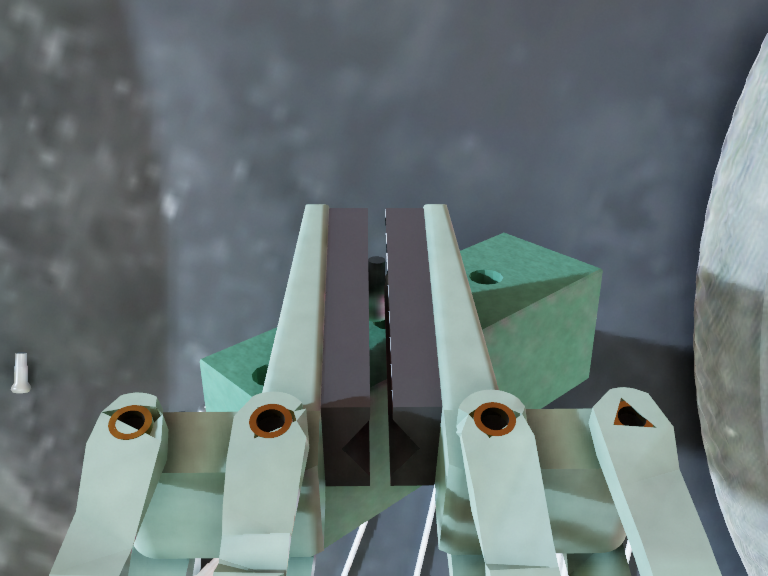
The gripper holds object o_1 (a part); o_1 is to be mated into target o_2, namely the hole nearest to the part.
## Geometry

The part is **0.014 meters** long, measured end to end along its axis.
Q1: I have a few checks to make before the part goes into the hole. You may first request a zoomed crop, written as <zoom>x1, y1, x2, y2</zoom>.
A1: <zoom>310, 210, 460, 360</zoom>
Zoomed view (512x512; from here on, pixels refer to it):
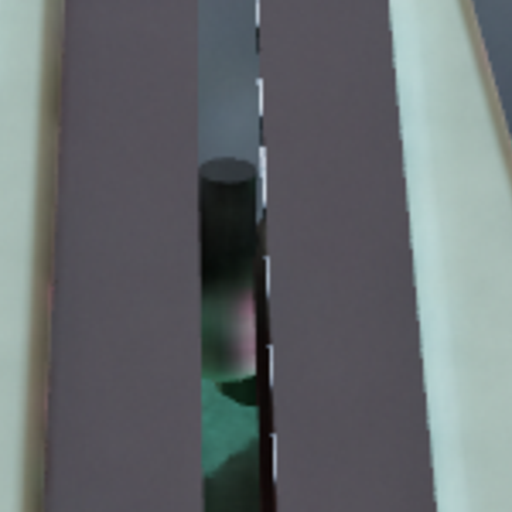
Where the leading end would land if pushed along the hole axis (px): (223, 417)
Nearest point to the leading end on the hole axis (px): (275, 325)
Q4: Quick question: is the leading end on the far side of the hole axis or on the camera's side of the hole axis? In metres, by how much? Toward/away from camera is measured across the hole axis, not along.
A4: Camera's side, 0.0051 m
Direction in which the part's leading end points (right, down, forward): [-0.03, 0.89, 0.46]
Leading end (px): (222, 364)
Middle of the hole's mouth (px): (275, 377)
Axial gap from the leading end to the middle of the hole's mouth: 0.0039 m
